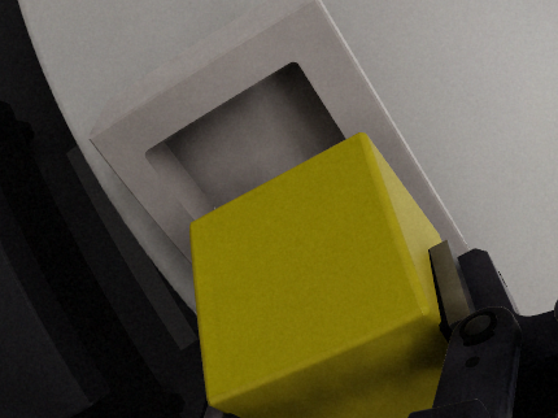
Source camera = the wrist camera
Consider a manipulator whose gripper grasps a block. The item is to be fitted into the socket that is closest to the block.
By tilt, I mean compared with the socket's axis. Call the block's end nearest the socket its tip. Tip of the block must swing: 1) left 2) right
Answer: 2
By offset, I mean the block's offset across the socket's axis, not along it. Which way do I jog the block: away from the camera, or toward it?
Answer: toward
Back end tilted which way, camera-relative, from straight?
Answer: Away from the camera.
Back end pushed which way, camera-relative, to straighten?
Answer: Toward the camera.
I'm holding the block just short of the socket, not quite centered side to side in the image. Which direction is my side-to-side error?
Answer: Rightward.
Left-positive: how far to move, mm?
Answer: 13 mm
